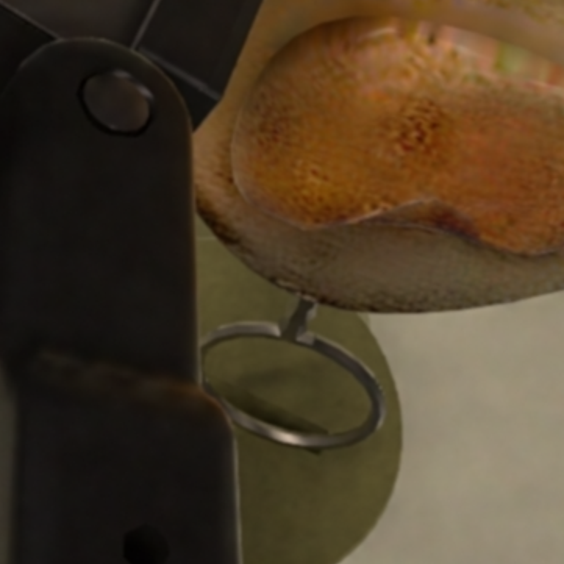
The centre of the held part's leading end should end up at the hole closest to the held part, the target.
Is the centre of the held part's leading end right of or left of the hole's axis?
Right

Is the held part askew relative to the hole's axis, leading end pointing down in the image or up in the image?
Down

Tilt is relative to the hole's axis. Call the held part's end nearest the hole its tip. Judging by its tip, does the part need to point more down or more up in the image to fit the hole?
up

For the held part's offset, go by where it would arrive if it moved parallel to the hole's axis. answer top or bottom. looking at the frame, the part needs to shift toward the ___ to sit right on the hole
top

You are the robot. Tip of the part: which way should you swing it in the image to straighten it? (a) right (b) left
a
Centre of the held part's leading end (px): [247, 428]
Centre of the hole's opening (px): [235, 401]
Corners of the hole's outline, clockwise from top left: [147, 344], [331, 431], [323, 458], [136, 370]
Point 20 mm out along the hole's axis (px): [287, 342]
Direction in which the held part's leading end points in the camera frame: [-0.42, 0.54, 0.73]
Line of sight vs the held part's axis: 32°
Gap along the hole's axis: 0.003 m
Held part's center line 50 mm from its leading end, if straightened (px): [402, 261]
